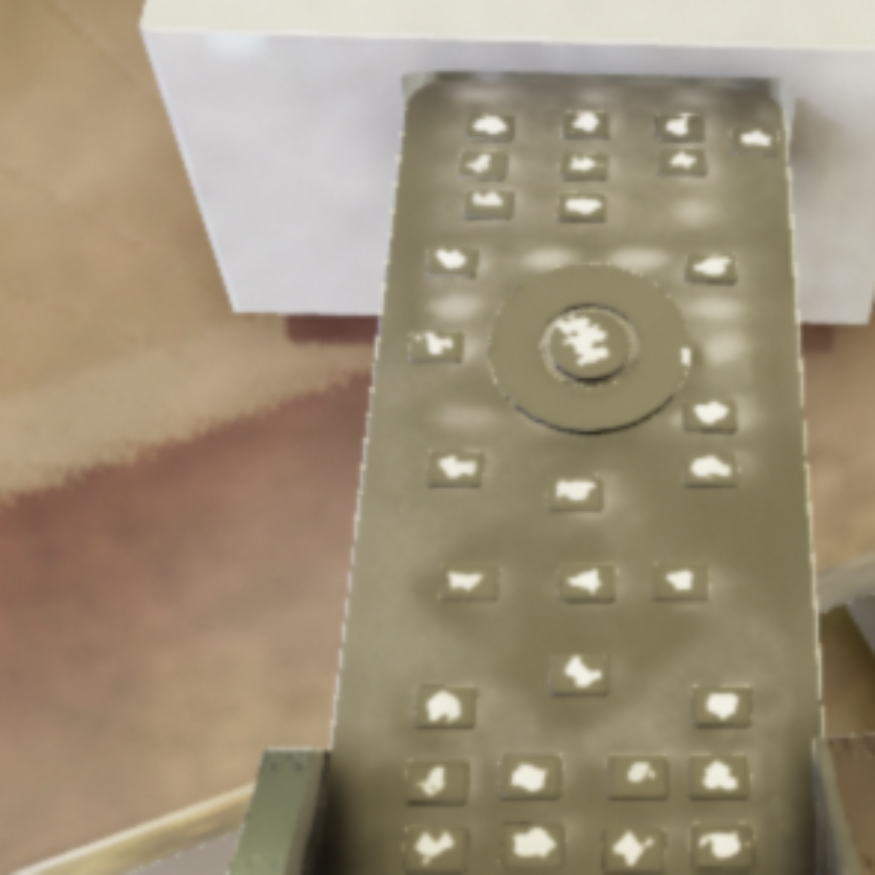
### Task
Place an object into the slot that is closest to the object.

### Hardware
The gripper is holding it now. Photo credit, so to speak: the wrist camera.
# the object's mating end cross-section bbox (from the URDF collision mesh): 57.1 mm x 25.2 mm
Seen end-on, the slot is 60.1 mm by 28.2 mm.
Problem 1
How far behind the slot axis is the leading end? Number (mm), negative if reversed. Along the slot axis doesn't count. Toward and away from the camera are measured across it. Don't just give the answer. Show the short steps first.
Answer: Leading end at [596, 131], slot at [600, 135]
Gap along the axis ≈ 0.8 mm
Pushed straight in, it lands at [596, 127]
Its miss has a component of 8.0 px toward the viewer
Scale that way ≈ 4.2 px/mm
Offset = 8.0 / 4.2 = 1.9 mm
Answer: -1.9

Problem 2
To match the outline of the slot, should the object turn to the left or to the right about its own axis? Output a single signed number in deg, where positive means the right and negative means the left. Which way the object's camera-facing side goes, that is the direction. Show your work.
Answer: Across its leading end, its midline runs from [426, 127] to [764, 135]
Matched to the slot, that would run from [426, 128] to [764, 134]
So it's rolled about 1° to the right
Answer: -1

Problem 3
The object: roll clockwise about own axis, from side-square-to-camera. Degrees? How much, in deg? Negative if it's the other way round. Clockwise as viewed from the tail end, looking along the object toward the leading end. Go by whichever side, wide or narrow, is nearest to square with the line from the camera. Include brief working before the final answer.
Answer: Across its leading end, its midline runs from [426, 127] to [764, 135]
Square to the camera, that would run from [426, 125] to [764, 136]
So it's rolled about 1° anticlockwise
Answer: -1

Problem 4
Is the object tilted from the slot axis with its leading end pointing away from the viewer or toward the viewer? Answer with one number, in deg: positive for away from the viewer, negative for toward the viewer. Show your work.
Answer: If it were straight, the object would be seen about 49° from end-on
It's seen about 49° from end-on
Its tail end leans 49 - 49 = 0°
Answer: 0
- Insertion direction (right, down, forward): [-0.01, -0.82, 0.57]
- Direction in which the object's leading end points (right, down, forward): [-0.02, -0.82, 0.57]
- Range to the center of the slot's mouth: 25.6 cm
